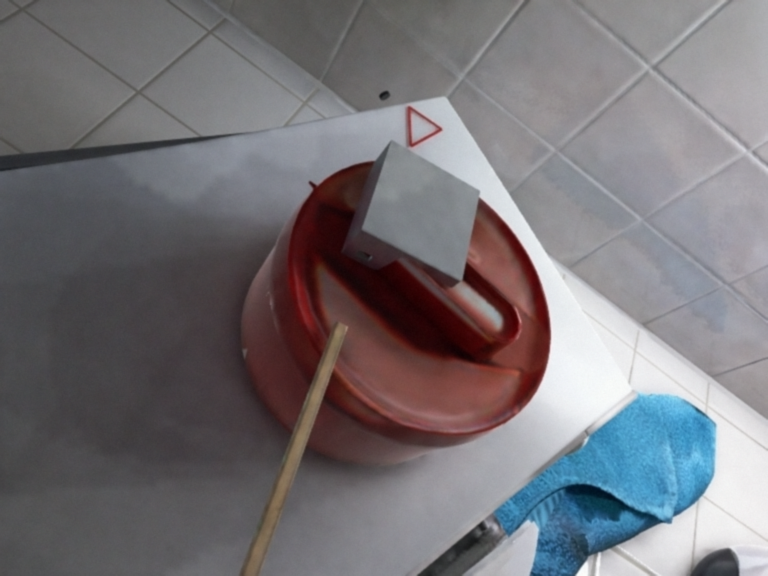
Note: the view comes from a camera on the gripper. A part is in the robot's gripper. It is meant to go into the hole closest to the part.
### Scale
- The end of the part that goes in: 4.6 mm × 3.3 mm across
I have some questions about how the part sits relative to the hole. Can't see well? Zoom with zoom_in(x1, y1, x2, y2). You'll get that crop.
zoom_in(210, 190, 460, 440)
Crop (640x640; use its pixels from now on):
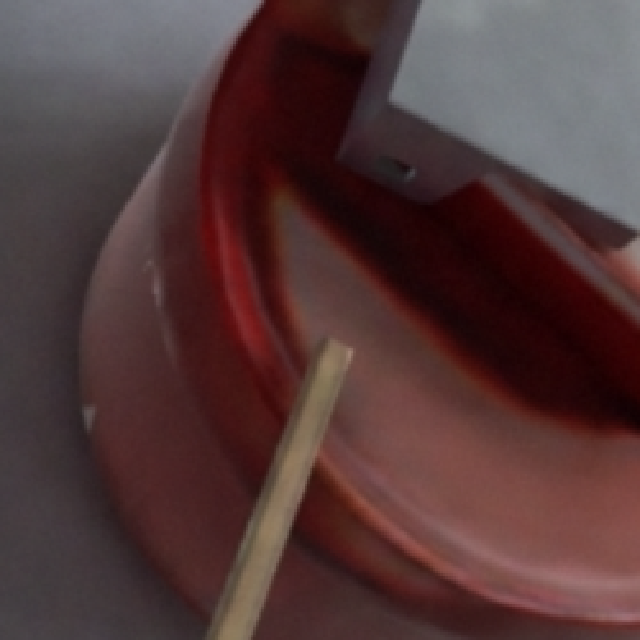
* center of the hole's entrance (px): [393, 168]
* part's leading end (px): [335, 347]
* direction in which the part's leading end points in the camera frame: [0.24, -0.74, 0.63]
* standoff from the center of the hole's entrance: 32.7 mm
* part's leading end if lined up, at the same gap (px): [333, 354]
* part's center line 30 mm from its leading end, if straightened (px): [270, 548]
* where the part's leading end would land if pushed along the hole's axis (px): [395, 161]
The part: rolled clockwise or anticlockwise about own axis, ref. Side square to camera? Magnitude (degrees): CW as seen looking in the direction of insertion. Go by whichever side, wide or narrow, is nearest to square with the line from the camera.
Unclear from this view: somewhere between 36 degrees clockwise and 2 degrees clockwise. I'd look again from closer, or from another side.
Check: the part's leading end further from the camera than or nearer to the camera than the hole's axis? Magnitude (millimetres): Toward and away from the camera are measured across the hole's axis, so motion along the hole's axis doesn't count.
nearer, 1.8 mm
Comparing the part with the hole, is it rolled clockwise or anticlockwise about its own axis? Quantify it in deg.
Can't tell exactly from this view: probably between 29 degrees clockwise and 4 degrees anticlockwise. I'd look again from closer, or from another side.
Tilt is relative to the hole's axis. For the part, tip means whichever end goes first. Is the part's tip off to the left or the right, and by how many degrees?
The right, 2°
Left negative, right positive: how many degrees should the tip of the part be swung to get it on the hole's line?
-2°
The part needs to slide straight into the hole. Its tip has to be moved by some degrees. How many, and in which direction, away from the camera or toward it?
5 degrees, toward the camera.
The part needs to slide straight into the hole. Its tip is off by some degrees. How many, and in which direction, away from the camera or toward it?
5 degrees, away from the camera.
